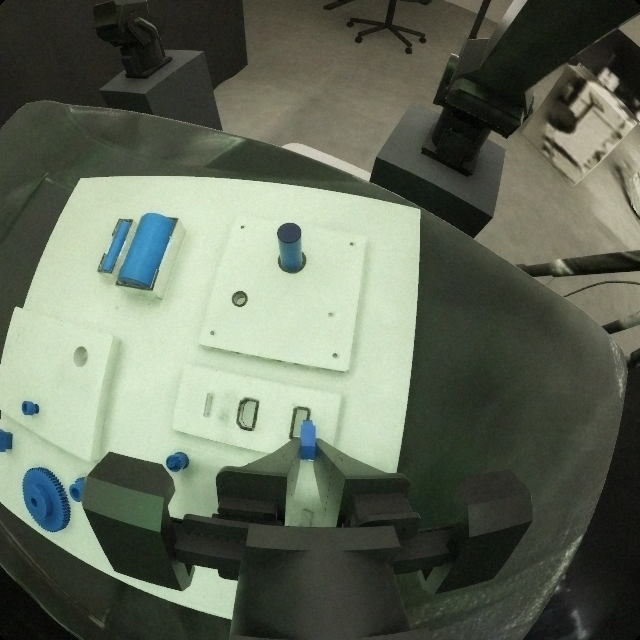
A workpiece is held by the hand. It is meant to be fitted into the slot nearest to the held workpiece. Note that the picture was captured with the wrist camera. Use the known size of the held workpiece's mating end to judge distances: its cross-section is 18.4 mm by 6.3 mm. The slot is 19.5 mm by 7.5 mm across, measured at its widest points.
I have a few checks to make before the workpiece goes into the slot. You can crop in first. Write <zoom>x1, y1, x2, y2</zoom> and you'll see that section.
<zoom>260, 380, 360, 480</zoom>
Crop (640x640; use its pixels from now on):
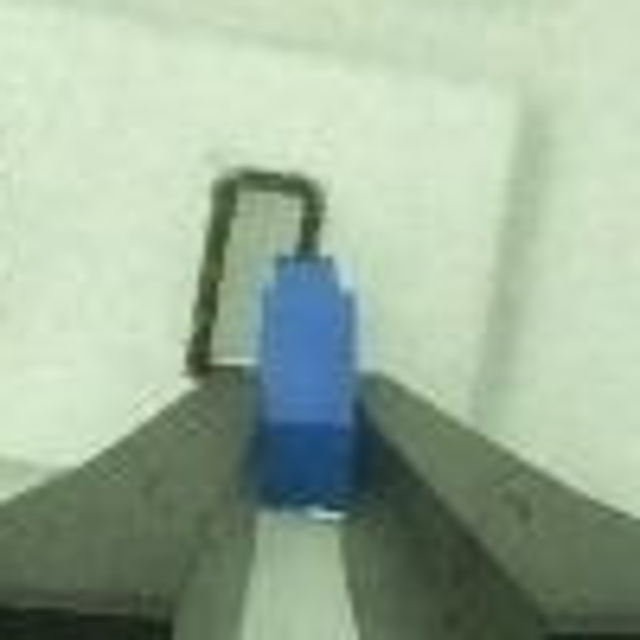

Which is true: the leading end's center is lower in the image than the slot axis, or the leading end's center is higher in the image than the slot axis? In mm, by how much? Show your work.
Leading end at (298, 333), slot at (256, 280)
Gap along the axis ≈ 4.5 mm
Pushed straight in, it lands at (298, 330)
Its miss has a component of 49.0 px down in the image
Scale that way ≈ 9.21 px/mm
Offset = 49.0 / 9.21 = 5.3 mm
Answer: Lower, 5.3 mm

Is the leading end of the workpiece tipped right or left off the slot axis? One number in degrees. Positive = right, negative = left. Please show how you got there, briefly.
Leading end at (298, 333)
20 mm back along its center line: (303, 430)
If it were straight, that would be at (299, 352)
The difference has a component of 4.3 px right
At about 10.61 px/mm, that's 4.3 / 10.61 = 0.4 mm
Its tail end leans asin(0.4 / 20) = 1° that way, so its leading end points left
Answer: -1

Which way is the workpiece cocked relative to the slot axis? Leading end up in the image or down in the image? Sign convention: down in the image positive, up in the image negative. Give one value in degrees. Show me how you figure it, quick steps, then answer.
Leading end at (298, 333)
20 mm back along its center line: (303, 430)
If it were straight, that would be at (299, 352)
The difference has a component of 80.2 px down in the image
At about 10.27 px/mm, that's 80.2 / 10.27 = 7.8 mm
Its tail end leans asin(7.8 / 20) = 23° that way, so its leading end points up in the image
Answer: -23

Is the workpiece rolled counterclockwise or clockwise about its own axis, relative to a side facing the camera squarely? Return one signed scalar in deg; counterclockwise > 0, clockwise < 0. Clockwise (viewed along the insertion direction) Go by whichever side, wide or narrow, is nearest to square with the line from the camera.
-7

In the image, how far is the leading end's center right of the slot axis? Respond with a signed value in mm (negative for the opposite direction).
4.5

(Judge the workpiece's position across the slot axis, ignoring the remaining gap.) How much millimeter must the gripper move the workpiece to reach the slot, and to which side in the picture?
4.5 mm to the left

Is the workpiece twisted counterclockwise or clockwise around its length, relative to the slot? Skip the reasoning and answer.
Counterclockwise

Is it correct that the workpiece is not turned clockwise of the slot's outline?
Yes

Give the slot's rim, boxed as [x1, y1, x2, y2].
[206, 186, 306, 374]

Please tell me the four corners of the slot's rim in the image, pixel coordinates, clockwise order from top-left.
(236, 186), (306, 198), (275, 374), (206, 362)

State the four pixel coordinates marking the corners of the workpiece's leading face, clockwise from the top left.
(274, 254), (336, 258), (321, 410), (261, 406)

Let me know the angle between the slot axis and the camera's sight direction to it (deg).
4°

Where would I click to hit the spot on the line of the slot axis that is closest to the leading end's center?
(255, 283)
